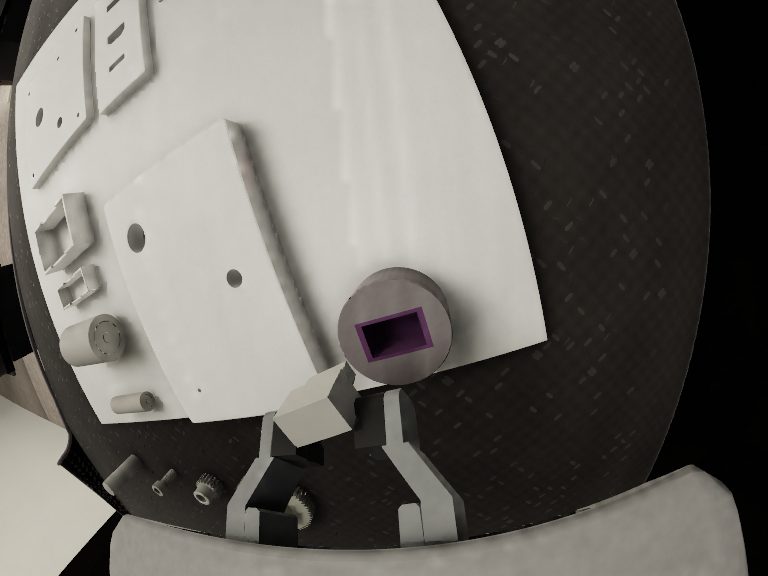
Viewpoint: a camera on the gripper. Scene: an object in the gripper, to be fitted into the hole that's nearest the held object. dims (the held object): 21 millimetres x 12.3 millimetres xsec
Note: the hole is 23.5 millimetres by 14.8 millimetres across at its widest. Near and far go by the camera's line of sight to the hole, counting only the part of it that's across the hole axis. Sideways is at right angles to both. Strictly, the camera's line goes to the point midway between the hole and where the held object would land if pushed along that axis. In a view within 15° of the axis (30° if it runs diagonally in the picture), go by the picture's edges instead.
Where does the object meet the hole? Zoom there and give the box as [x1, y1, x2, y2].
[210, 300, 450, 540]
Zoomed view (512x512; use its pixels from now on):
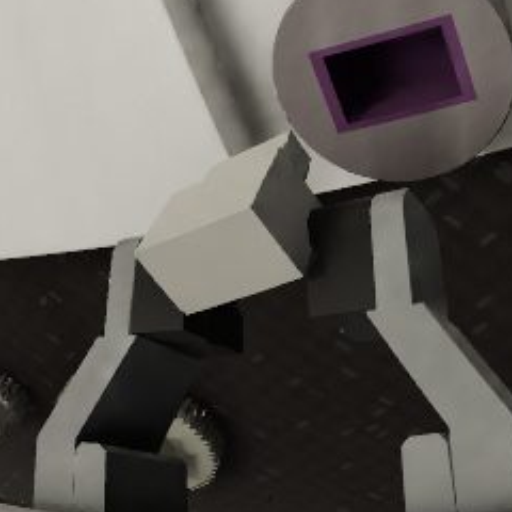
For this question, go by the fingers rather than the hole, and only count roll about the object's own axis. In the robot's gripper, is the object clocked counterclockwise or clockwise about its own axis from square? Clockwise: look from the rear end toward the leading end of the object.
counterclockwise
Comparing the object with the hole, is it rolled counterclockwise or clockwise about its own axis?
counterclockwise
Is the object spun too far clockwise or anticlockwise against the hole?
anticlockwise
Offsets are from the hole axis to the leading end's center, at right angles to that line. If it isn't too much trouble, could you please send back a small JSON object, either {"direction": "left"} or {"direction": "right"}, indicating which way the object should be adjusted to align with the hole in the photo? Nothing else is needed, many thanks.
{"direction": "right"}
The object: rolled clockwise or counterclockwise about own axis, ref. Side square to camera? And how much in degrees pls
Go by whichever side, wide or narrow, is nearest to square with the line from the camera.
clockwise, 33.6 degrees
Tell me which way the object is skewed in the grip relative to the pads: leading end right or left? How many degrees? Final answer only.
left, 0.3 degrees
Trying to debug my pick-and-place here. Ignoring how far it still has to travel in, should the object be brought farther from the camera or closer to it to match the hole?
Closer
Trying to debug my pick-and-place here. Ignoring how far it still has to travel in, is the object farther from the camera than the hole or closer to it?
Farther
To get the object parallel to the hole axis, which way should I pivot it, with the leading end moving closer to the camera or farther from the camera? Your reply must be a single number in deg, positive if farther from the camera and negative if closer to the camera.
1.4
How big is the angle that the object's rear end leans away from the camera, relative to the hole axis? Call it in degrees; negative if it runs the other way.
1.4
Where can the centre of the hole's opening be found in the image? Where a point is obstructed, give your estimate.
(392, 76)
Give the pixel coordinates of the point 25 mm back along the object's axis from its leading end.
(216, 262)
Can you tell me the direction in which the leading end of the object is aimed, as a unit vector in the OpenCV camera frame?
[0.13, -0.28, 0.95]
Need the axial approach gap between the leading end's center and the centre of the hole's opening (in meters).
0.0268 m
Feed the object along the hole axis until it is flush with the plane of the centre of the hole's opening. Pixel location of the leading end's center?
(298, 100)
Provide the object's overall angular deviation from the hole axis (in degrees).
1.4 degrees
